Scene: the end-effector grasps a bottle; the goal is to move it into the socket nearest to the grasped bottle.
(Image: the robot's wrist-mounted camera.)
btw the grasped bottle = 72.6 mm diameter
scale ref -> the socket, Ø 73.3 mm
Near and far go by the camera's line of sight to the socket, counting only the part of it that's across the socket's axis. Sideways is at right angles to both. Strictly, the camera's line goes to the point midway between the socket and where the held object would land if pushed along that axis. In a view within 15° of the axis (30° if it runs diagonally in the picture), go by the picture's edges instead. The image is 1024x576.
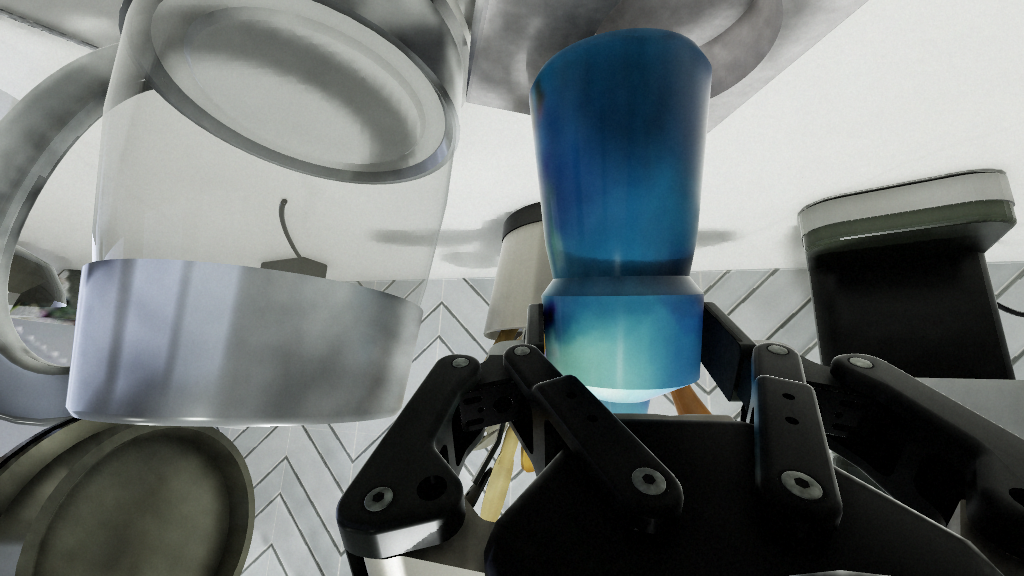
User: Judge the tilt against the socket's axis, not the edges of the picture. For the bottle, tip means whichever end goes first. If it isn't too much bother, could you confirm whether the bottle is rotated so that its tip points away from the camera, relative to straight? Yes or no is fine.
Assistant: No

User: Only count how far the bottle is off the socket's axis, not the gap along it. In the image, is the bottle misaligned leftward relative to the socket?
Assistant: Yes

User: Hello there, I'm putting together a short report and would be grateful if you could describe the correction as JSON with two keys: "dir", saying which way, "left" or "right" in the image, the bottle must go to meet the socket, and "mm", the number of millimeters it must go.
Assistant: {"dir": "right", "mm": 24.8}
